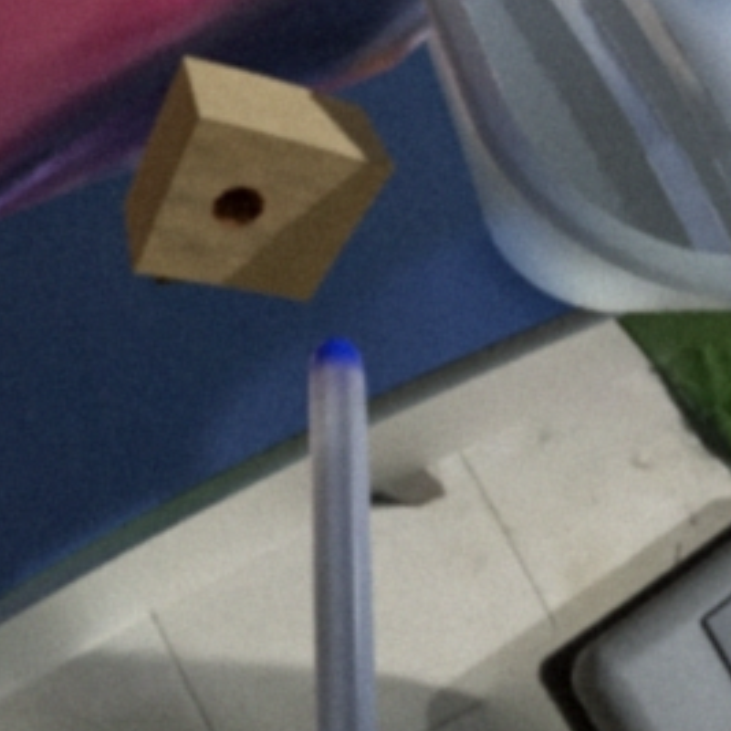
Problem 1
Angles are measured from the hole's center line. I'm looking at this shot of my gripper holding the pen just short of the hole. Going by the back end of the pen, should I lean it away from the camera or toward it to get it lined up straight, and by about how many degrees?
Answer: Toward the camera, 13°

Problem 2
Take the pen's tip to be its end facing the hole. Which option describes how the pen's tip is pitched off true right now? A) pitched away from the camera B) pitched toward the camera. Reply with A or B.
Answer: B

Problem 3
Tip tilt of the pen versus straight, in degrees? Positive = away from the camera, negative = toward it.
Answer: -13°

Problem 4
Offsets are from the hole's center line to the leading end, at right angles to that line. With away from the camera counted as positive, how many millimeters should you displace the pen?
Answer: -7.1 mm

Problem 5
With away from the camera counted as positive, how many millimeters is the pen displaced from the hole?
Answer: 7.1 mm

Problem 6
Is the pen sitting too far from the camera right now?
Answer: Yes

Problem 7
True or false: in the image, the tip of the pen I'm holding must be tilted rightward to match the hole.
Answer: False

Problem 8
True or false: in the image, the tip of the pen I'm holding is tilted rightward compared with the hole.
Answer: True

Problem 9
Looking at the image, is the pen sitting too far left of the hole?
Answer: No

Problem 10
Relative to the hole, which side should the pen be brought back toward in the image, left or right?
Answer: Left
